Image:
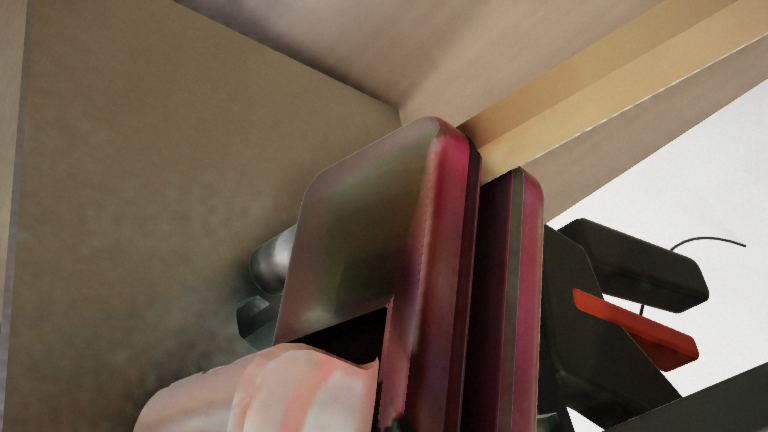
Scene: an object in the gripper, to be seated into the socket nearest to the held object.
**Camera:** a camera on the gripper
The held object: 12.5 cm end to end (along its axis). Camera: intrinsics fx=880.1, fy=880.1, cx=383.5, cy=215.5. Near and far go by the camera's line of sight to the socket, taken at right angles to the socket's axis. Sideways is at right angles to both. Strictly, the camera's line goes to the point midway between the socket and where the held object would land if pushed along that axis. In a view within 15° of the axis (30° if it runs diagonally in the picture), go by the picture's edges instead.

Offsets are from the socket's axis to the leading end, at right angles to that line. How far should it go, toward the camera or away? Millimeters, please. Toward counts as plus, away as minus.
+5.0 mm
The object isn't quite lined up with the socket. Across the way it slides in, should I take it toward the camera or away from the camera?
toward
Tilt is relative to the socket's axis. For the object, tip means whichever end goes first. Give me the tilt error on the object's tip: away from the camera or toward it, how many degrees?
Away from the camera, 4.4°
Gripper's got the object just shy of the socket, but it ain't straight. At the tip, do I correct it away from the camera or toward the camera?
Toward
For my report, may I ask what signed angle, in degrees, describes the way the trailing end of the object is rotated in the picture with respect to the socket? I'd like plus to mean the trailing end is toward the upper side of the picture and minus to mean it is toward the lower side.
-3.9°
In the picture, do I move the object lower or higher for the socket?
Move it lower in the picture.
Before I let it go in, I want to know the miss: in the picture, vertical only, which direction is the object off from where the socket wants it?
Up
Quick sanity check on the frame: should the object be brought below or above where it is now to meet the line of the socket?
Below
